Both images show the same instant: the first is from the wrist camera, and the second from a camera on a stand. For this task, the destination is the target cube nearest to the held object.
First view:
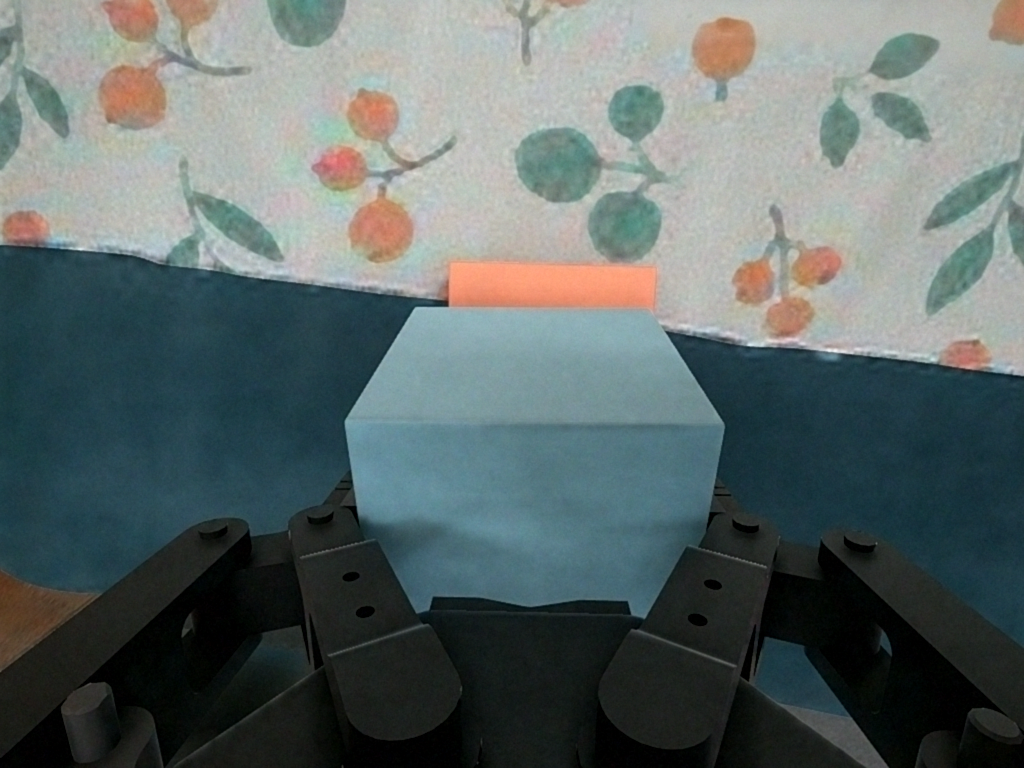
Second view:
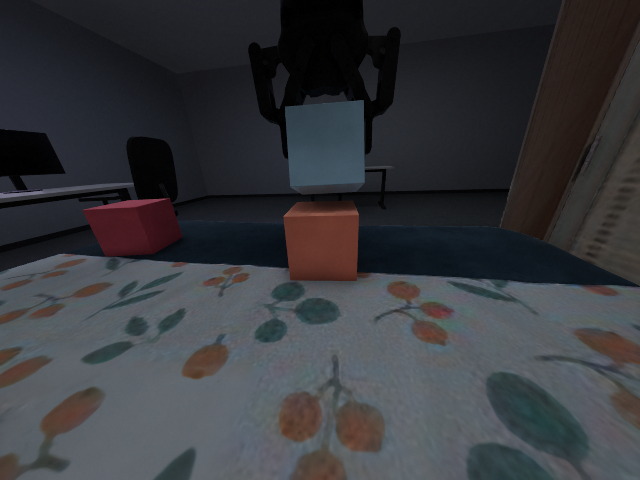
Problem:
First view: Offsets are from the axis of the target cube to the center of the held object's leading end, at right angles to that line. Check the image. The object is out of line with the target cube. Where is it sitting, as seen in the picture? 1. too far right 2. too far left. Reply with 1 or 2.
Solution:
2
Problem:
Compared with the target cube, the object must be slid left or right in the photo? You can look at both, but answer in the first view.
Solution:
Right
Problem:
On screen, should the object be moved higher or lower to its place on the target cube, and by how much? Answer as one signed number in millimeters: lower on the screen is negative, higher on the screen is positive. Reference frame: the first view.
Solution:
+12.1 mm
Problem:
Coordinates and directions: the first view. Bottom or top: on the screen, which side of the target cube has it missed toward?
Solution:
bottom
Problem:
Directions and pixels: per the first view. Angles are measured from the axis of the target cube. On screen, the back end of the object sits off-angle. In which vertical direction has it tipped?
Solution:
Down
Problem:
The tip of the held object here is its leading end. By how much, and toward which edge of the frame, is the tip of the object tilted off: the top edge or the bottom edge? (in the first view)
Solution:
14° toward the top edge
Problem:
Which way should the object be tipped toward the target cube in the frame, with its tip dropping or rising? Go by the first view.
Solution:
dropping
